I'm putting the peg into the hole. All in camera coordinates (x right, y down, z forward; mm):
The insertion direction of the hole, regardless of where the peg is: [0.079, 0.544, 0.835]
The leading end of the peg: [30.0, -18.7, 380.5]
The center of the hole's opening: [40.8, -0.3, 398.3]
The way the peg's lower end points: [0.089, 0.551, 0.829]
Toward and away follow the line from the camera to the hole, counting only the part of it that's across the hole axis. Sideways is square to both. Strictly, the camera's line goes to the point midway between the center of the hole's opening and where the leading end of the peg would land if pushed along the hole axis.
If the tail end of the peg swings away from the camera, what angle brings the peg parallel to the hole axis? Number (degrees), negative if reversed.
-1
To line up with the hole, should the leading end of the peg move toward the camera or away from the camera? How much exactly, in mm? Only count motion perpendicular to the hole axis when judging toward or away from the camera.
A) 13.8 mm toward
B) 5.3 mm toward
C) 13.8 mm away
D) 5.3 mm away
B
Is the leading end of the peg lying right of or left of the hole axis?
left
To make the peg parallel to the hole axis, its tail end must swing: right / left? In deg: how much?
right, 1°
